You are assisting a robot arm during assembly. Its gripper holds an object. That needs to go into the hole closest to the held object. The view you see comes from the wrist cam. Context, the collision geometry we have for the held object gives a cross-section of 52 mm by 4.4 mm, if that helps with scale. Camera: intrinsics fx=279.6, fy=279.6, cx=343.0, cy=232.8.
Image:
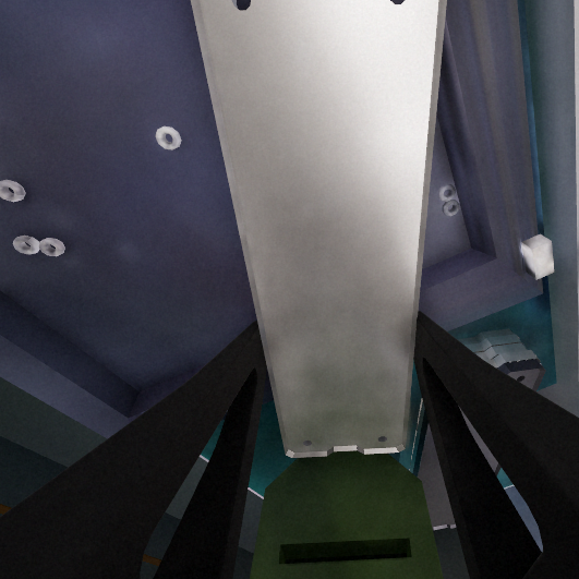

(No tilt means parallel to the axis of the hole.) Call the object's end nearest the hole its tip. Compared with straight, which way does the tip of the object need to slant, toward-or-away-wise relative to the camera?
Away from the camera

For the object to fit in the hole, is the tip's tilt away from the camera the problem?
No

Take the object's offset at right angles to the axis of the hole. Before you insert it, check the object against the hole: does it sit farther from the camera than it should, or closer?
Farther

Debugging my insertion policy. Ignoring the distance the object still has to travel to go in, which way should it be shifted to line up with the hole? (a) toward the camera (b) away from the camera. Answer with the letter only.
a

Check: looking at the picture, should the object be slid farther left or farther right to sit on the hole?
Farther left

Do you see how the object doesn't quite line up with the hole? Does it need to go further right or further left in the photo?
It needs to go further left.

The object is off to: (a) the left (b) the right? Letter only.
b
